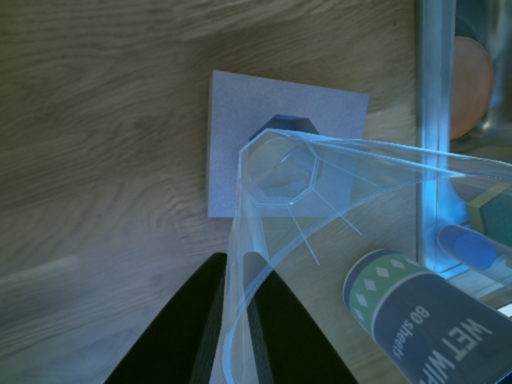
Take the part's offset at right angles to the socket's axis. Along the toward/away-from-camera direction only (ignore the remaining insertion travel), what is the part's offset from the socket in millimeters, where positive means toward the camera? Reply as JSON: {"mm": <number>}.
{"mm": 9.4}
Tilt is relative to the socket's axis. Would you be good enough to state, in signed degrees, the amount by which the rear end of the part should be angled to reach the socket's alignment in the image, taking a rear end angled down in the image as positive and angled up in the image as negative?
-8.6°
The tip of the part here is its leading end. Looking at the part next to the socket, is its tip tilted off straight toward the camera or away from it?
Its tip is tilted off away from the camera.
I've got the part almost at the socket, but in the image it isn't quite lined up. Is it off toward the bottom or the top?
bottom
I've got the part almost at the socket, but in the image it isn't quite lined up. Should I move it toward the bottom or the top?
top
